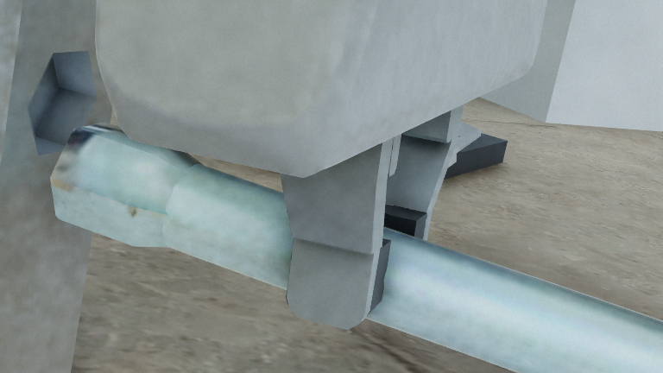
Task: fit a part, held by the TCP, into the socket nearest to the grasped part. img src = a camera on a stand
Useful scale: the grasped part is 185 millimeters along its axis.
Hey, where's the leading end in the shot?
(77, 168)
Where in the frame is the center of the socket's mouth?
(63, 102)
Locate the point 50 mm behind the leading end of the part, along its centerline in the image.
(257, 232)
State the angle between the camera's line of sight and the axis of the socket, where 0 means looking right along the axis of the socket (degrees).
57°
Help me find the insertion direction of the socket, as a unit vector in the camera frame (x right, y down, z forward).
[-0.90, -0.27, 0.33]
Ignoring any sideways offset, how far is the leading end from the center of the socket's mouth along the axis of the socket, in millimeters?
15.7 mm
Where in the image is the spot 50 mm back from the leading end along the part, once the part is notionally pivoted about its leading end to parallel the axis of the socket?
(254, 224)
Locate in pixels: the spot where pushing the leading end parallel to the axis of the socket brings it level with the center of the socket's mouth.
(26, 152)
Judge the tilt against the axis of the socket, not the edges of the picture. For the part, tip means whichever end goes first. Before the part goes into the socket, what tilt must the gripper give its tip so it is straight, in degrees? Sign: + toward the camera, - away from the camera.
-4°
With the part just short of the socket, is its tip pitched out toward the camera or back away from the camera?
Out toward the camera
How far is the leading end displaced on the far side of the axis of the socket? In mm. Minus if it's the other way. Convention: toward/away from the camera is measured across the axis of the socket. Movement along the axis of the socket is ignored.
-9.2
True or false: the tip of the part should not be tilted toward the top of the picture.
True
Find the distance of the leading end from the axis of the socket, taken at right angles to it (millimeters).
17.7 mm
